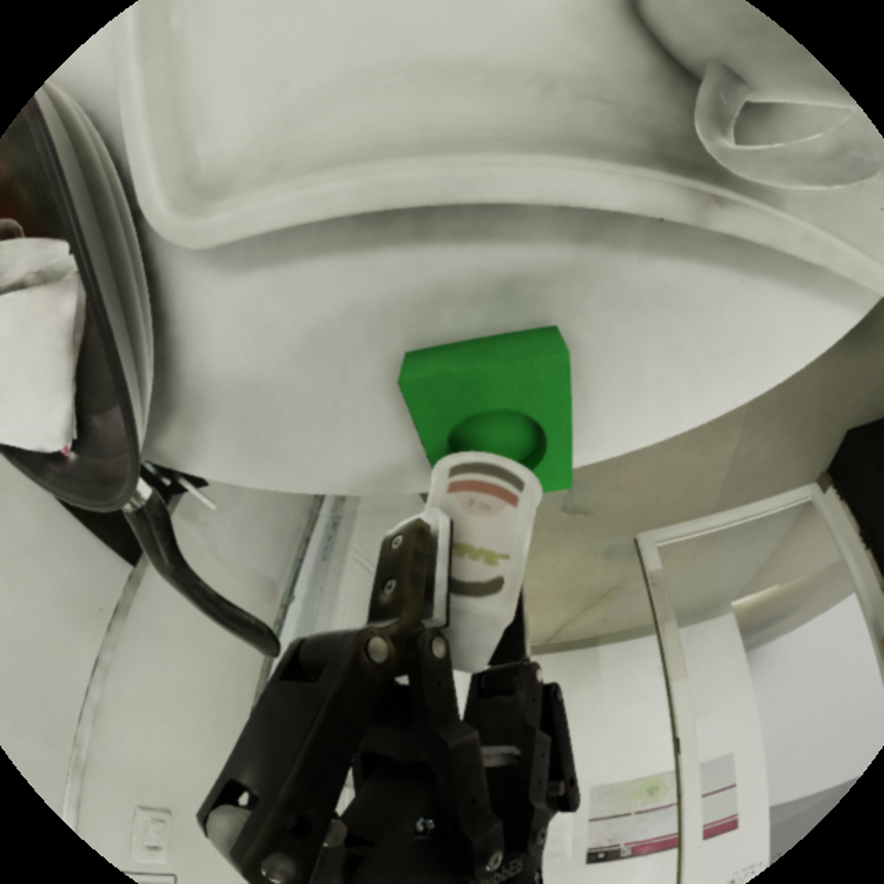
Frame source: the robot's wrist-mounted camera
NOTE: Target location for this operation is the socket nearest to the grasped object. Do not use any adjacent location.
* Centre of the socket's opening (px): (496, 449)
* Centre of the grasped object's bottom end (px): (487, 483)
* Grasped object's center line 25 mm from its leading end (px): (473, 541)
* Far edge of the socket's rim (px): (497, 482)
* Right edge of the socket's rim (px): (547, 445)
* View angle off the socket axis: 45°
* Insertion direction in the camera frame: [0.05, -0.69, 0.72]
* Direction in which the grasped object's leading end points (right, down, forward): [0.26, -0.78, 0.57]
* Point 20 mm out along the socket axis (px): (498, 483)
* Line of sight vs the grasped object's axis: 60°
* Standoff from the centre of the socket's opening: 24.1 mm
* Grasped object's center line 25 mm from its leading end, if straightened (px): (488, 537)
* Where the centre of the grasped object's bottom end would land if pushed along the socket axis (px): (485, 441)

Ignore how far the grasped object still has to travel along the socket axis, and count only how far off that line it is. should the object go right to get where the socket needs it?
yes

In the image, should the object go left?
No

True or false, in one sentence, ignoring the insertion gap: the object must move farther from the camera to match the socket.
True, it must move farther from the camera.

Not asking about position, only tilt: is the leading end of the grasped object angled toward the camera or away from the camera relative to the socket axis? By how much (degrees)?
9° toward

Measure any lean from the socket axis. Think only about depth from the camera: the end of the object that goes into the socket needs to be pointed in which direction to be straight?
Away from the camera

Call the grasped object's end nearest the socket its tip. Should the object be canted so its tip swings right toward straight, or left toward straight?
Left

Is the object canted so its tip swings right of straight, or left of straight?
Right
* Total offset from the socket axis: 6.9 mm
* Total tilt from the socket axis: 16°
